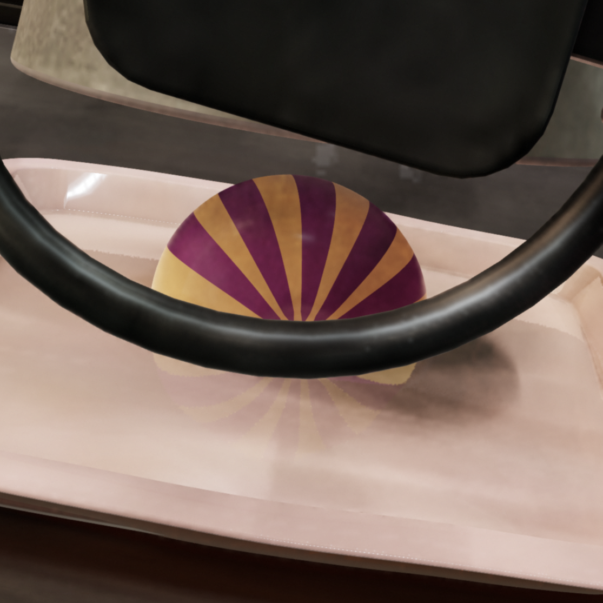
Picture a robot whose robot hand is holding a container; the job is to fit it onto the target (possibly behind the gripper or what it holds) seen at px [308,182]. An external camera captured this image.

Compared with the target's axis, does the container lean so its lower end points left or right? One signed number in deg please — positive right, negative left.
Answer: 0
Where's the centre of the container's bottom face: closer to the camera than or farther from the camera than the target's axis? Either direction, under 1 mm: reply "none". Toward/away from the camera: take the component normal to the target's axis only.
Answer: closer
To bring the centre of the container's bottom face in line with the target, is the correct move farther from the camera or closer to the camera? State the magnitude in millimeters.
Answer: farther, 6 mm
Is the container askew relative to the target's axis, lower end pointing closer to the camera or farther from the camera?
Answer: closer
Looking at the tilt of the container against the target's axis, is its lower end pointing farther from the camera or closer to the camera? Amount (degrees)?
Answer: closer, 5°
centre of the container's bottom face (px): (321, 111)
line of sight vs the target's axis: 78°
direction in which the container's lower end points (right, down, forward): [-0.15, 0.97, 0.18]
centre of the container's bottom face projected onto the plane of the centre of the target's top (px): (308, 188)
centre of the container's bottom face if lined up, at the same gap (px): (320, 105)
